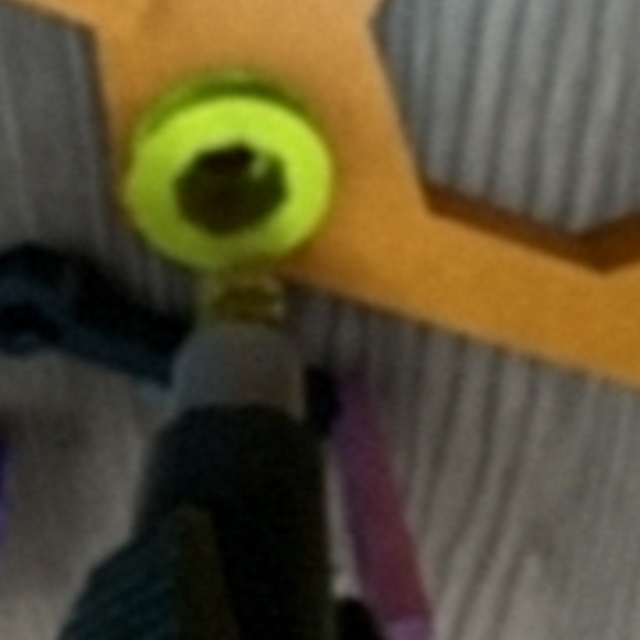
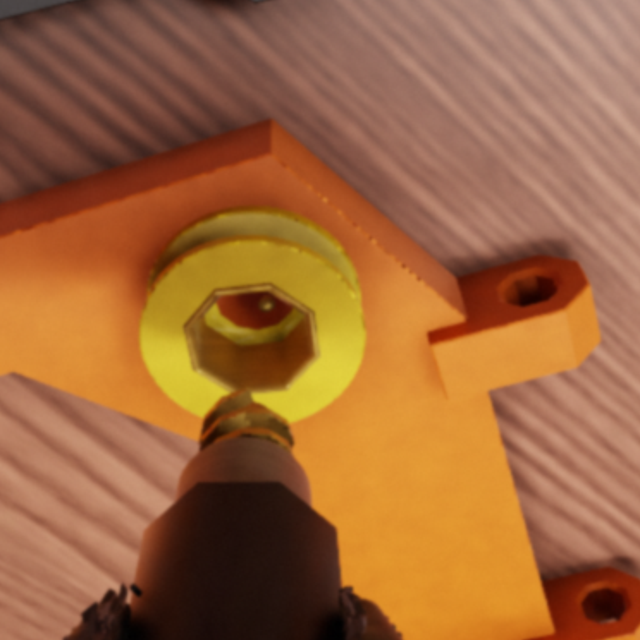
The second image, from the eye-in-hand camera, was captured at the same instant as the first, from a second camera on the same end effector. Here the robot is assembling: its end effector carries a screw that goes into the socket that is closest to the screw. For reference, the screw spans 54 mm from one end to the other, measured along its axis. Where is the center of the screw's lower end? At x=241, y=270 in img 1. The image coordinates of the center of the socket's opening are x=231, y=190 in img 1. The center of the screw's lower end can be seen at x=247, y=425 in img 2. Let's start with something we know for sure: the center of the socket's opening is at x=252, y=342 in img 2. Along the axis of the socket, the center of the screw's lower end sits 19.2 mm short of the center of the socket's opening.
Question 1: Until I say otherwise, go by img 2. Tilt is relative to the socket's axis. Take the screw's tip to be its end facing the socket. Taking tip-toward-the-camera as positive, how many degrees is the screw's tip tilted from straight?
-8 degrees
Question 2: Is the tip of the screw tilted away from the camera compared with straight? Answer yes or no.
yes
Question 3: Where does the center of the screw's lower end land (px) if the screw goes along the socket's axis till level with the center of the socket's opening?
x=250, y=344
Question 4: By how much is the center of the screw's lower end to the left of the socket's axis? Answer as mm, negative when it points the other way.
+0.3
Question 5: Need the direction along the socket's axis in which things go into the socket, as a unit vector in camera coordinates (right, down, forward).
[0.00, -0.53, 0.85]
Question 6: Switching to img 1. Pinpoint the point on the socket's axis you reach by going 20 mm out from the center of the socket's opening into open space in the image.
x=239, y=275
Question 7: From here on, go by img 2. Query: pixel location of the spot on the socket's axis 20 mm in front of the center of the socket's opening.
x=249, y=427
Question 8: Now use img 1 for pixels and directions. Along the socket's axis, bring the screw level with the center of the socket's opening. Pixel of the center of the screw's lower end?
x=234, y=190
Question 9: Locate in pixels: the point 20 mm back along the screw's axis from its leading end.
x=237, y=397
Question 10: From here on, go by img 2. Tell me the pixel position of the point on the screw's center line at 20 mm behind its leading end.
x=243, y=516
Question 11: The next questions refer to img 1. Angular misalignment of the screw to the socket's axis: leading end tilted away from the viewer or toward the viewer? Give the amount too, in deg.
5 deg toward
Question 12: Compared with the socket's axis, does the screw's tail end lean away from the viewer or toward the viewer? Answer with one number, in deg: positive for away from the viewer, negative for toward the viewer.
+5
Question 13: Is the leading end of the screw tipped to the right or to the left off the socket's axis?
right
